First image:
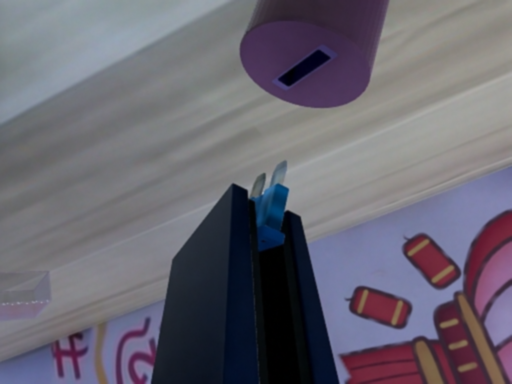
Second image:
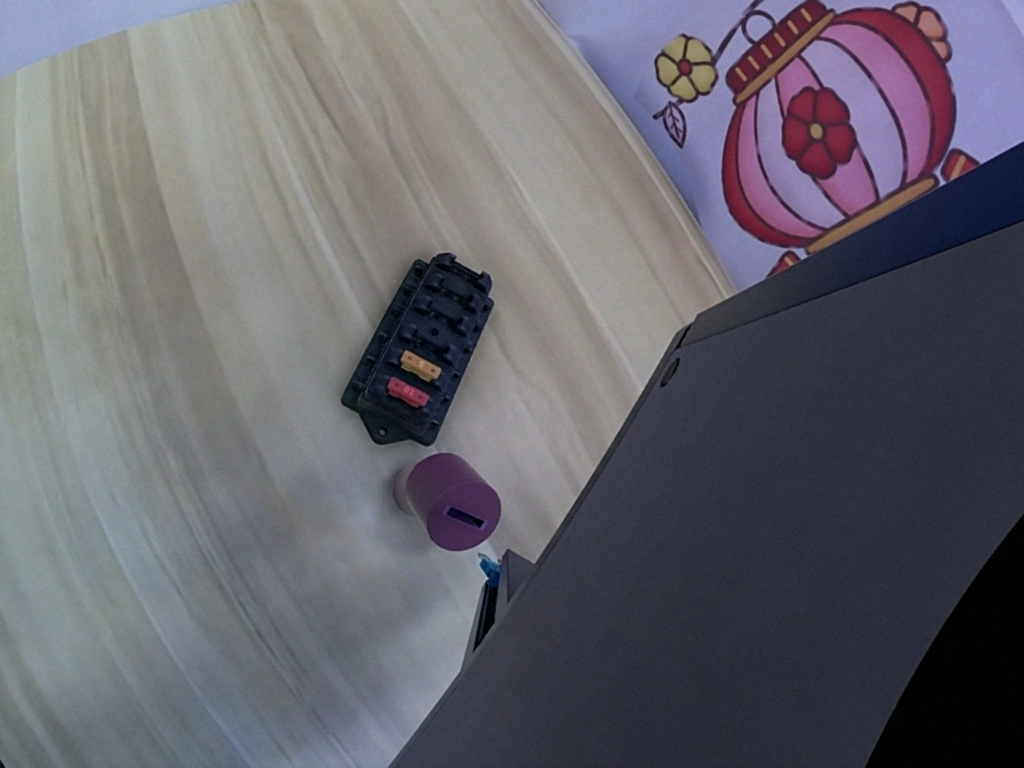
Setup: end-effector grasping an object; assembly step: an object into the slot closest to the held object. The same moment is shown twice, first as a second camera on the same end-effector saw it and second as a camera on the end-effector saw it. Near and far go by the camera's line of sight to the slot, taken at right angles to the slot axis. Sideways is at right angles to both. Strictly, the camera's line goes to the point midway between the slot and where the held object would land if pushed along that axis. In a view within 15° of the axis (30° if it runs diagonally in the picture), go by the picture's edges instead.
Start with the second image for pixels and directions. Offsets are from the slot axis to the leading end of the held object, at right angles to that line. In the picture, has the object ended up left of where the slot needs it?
Yes
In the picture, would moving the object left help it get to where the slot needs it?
No
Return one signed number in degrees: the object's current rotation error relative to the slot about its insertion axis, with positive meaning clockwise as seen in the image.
-3
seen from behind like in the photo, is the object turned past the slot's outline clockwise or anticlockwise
anticlockwise
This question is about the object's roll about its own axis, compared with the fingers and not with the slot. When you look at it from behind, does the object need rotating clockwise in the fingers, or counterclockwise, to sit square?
clockwise
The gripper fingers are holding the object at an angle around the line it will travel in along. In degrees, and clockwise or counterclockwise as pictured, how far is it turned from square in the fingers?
2 degrees, counterclockwise
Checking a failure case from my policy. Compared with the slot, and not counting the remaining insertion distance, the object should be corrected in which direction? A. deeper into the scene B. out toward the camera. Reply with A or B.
A
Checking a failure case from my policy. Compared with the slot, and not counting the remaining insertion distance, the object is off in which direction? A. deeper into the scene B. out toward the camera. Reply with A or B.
B
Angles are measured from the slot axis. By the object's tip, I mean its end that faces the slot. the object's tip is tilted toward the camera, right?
no
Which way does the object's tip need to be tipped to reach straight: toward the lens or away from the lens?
Toward the lens, by 3°.
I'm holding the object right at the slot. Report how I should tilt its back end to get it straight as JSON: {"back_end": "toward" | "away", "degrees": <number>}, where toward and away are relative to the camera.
{"back_end": "away", "degrees": 3}
